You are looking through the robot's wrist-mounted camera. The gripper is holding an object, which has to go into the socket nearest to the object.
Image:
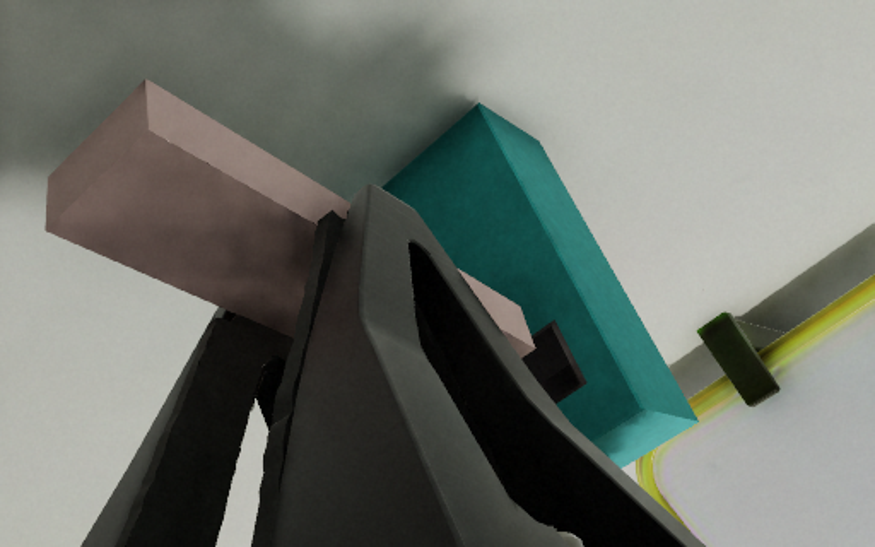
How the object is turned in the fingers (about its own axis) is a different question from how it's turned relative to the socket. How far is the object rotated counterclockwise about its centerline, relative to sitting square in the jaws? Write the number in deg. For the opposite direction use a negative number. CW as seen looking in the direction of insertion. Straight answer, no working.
1

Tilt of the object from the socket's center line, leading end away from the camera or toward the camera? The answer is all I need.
toward

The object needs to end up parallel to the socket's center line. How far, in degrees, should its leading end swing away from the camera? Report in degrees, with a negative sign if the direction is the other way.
6

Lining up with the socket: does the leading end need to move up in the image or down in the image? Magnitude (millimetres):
down, 3.9 mm

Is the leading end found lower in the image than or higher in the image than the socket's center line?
higher

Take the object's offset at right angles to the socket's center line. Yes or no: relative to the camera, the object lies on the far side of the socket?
No

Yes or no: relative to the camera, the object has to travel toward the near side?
No

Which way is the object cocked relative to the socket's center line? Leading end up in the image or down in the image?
down

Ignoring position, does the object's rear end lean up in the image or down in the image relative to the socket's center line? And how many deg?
up, 9°
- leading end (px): [484, 356]
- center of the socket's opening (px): [517, 387]
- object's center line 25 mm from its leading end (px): [387, 307]
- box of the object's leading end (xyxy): [435, 306, 536, 406]
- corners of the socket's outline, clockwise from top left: [459, 390], [551, 325], [580, 383], [483, 447]
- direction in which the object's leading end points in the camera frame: [0.63, 0.37, 0.69]

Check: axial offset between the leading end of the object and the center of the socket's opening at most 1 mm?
no
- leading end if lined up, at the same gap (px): [473, 377]
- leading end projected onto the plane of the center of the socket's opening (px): [526, 367]
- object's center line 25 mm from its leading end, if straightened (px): [392, 333]
